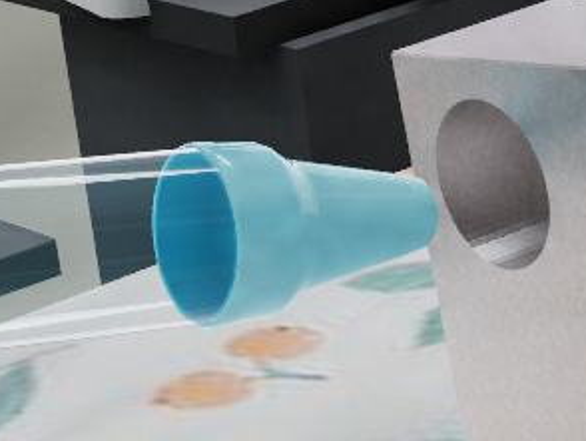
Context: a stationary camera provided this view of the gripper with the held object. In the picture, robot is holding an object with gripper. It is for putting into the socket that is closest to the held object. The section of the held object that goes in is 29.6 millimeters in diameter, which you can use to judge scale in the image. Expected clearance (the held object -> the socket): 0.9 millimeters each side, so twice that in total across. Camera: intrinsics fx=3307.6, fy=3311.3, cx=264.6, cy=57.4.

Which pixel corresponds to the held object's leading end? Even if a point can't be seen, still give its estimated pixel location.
(422, 212)
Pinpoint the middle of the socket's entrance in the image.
(491, 184)
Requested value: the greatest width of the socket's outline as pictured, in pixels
178 px
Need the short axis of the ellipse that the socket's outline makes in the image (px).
102 px
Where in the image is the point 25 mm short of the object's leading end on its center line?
(299, 225)
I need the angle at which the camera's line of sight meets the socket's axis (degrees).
55.0 deg
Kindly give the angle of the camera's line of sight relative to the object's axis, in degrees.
57.8 deg
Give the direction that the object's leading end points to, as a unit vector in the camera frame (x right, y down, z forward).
[0.87, -0.07, 0.50]
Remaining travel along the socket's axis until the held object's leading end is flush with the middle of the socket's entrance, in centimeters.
1.34 cm
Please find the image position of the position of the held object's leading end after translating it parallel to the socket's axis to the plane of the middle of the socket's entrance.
(481, 190)
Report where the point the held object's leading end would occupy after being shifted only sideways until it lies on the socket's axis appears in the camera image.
(432, 206)
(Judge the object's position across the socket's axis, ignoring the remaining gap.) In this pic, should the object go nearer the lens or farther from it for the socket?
Nearer
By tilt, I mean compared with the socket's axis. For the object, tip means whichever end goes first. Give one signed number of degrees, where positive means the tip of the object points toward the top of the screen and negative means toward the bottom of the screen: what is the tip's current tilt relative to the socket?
-11.8
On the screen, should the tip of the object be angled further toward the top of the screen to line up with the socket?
Yes
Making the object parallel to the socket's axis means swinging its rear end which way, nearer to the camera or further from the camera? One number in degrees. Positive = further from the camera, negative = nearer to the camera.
-0.7
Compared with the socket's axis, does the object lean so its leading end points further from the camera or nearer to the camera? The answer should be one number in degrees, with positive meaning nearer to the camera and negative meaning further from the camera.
0.7
